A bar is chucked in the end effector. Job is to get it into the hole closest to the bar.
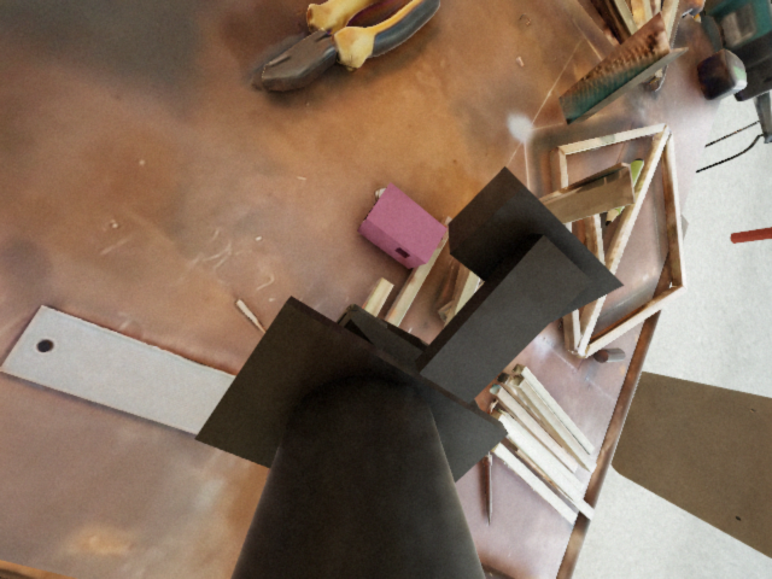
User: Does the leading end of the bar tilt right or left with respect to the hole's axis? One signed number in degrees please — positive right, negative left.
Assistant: -2
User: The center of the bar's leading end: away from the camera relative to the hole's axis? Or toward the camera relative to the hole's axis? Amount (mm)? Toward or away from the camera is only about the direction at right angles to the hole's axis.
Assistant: Can't tell exactly from this view: somewhere between 7.0 mm toward and 6.0 mm away. I'd look again from closer, or from another side.
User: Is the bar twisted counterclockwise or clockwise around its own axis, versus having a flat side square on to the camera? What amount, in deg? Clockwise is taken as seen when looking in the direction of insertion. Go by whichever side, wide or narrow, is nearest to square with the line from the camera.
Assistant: Hard to tell from this view: probably between 25 degrees clockwise and 14 degrees counterclockwise. A closer look or another angle would help.
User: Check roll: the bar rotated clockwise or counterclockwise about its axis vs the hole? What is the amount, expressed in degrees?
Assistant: Hard to tell from this view: probably between 12 degrees clockwise and 28 degrees counterclockwise. A closer look or another angle would help.
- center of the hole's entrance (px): [402, 252]
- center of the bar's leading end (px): [385, 282]
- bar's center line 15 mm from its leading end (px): [377, 297]
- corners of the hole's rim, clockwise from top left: [394, 250], [399, 247], [411, 255], [405, 258]
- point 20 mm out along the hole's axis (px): [390, 271]
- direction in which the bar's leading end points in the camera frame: [0.46, -0.82, 0.33]
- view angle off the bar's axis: 69 degrees
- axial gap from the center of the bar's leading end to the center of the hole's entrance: 31.3 mm
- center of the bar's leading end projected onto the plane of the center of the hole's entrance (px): [403, 252]
